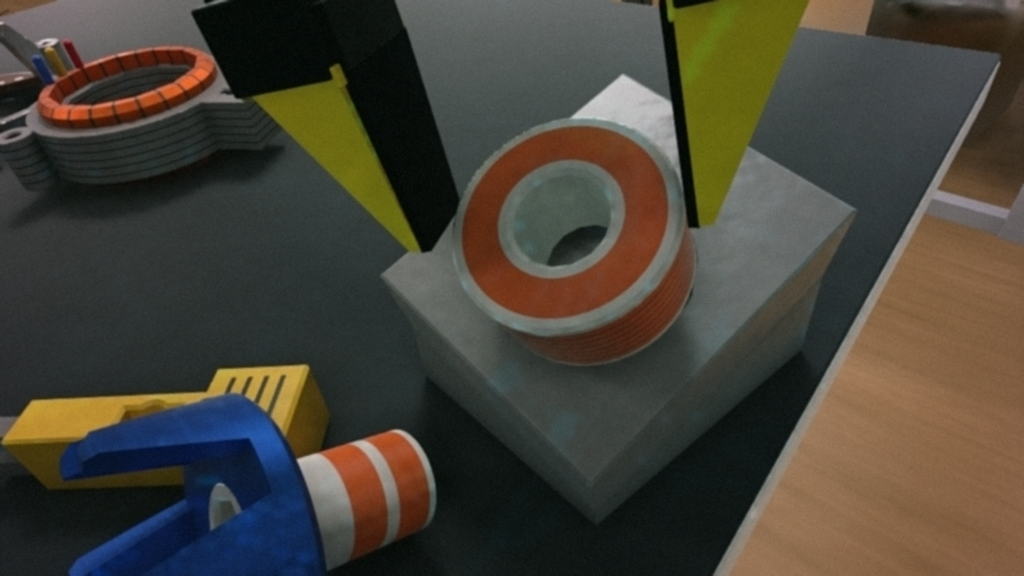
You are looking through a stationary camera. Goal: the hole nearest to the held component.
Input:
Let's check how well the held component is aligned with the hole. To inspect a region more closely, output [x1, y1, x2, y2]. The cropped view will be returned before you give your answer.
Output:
[330, 50, 790, 510]
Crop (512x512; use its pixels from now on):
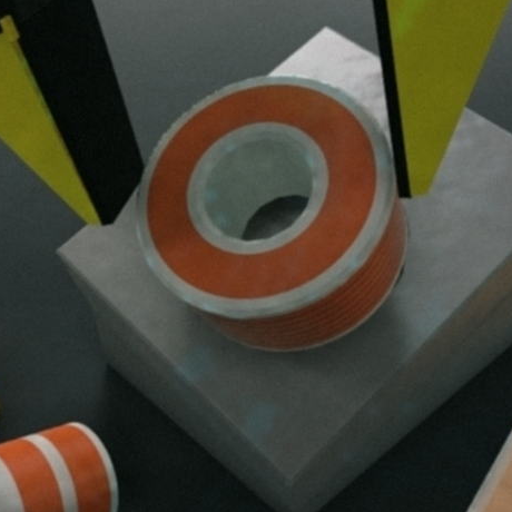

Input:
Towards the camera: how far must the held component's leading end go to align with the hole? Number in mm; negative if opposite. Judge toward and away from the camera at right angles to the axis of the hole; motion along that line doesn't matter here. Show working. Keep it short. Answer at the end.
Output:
Leading end at (289,241), hole at (290,233)
Gap along the axis ≈ 8.9 mm
Pushed straight in, it lands at (291,263)
Its miss has a component of 29.8 px closer to the camera
Scale that way ≈ 4.19 px/mm
Offset = 29.8 / 4.19 = 7.1 mm
Final answer: -7.1

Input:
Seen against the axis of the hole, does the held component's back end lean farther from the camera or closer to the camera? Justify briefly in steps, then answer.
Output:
Leading end at (289,241)
20 mm back along its center line: (260,195)
If it were straight, that would be at (283,180)
The difference has a component of 10.8 px closer to the camera
At about 4.88 px/mm, that's 10.8 / 4.88 = 2.2 mm
Its back end leans asin(2.2 / 20) = 6° that way, so its leading end points farther from the camera
Final answer: closer
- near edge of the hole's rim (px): (300,339)
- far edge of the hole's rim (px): (283,142)
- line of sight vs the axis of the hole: 31°
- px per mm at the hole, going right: 4.8
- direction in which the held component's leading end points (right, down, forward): [0.35, 0.36, 0.87]
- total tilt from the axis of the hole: 13°
